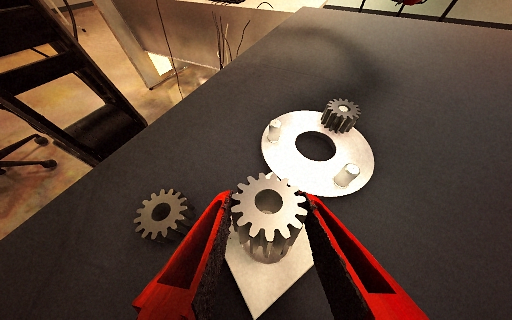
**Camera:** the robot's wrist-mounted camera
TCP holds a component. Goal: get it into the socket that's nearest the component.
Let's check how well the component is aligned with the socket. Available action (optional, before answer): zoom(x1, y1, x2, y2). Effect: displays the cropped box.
zoom(180, 170, 320, 310)
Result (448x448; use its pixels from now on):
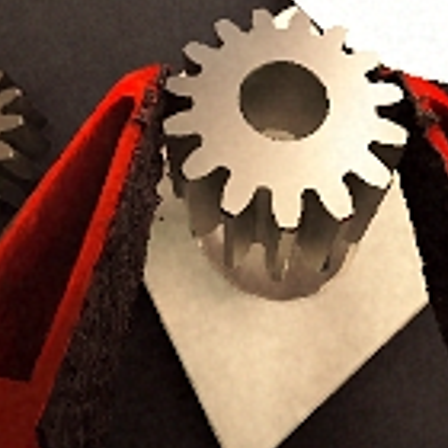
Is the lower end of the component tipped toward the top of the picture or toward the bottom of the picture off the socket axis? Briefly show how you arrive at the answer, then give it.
Lower end at [274, 164]
20 mm back along its center line: [281, 114]
If it were straight, that would be at [281, 136]
The difference has a component of 22.6 px toward the top of the picture
At about 5.65 px/mm, that's 22.6 / 5.65 = 4.0 mm
Its rear end leans asin(4.0 / 20) = 12° that way, so its lower end points toward the bottom of the picture
Answer: down
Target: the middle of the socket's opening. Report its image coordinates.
[278, 194]
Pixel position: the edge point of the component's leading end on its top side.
[270, 77]
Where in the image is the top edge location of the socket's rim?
[274, 107]
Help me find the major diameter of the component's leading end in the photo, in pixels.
209 px
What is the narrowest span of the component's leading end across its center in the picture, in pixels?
196 px
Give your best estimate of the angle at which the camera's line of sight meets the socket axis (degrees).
11°
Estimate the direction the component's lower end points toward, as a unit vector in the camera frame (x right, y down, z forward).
[-0.02, 0.73, 0.69]
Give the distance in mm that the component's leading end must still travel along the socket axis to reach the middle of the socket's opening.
Hard to tell when looking along the axis: roughly 22 to 37 mm. A look from the side would settle it.
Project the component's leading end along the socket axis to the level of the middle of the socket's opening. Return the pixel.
[268, 190]
